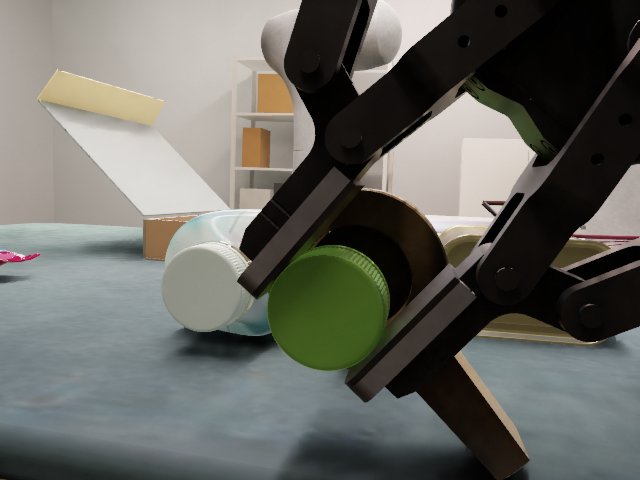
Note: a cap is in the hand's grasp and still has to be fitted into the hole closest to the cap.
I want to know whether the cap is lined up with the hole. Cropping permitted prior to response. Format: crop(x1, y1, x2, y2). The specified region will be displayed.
crop(230, 170, 480, 420)
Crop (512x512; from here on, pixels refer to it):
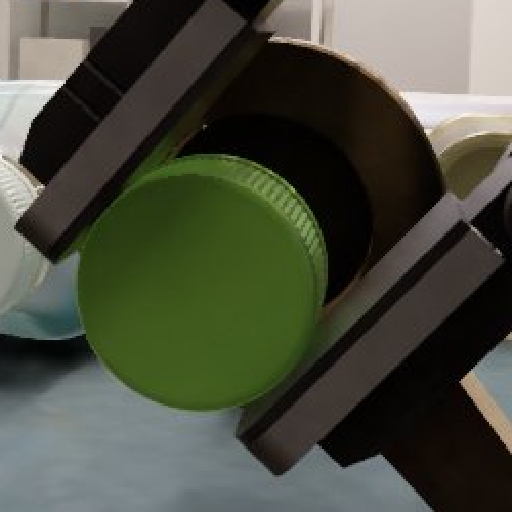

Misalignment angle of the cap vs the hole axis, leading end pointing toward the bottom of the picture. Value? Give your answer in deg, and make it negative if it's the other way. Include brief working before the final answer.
Leading end at [212, 266]
10 mm back along its center line: [200, 283]
If it were straight, that would be at [200, 282]
The difference has a component of 1.2 px toward the bottom of the picture
At about 7.98 px/mm, that's 1.2 / 7.98 = 0.2 mm
Its tail end leans asin(0.2 / 10) = 1° that way, so its leading end points toward the top of the picture
Answer: -1

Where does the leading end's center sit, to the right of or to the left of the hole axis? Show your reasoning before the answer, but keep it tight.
Leading end at [212, 266], hole at [257, 226]
Gap along the axis ≈ 5.6 mm
Pushed straight in, it lands at [218, 258]
Its miss has a component of 38.2 px to the left
Scale that way ≈ 7.28 px/mm
Offset = 38.2 / 7.28 = 5.2 mm
Answer: left

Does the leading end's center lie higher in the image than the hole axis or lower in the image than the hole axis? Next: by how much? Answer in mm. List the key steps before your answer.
Leading end at [212, 266], hole at [257, 226]
Gap along the axis ≈ 5.6 mm
Pushed straight in, it lands at [218, 258]
Its miss has a component of 33.2 px toward the bottom of the picture
Scale that way ≈ 7.25 px/mm
Offset = 33.2 / 7.25 = 4.6 mm
Answer: lower, 4.6 mm
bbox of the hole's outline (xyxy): [145, 113, 372, 338]
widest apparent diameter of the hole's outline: 229 px
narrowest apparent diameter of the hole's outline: 222 px
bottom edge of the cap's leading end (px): [212, 378]
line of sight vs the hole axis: 11°
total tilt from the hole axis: 1°
